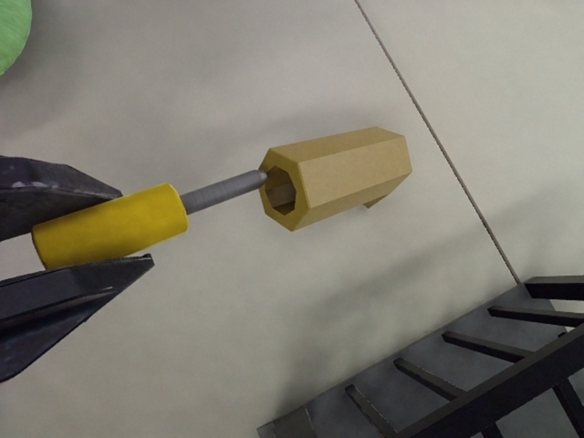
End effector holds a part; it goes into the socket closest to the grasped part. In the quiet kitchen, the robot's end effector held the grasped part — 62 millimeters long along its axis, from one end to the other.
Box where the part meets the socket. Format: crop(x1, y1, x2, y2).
crop(110, 40, 370, 300)
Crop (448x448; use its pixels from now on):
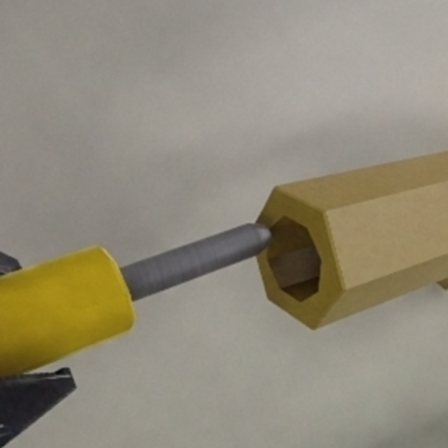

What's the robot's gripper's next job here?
Swing the part's back end 5° toward the top of the picture and 10° to the near side, pivoting on its leading end. Shift the part 0.0057 m toward the bottom of the picture and 0.0017 m to the near side. Then push it straight in.

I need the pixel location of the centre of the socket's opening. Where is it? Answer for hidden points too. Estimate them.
[292, 259]

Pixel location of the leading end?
[267, 233]

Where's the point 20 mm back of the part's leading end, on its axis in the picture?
[164, 270]

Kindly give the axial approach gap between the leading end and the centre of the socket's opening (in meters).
0.0027

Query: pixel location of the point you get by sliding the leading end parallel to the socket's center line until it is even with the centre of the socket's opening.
[279, 230]

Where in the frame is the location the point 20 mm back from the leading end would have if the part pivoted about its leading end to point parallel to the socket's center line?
[168, 259]
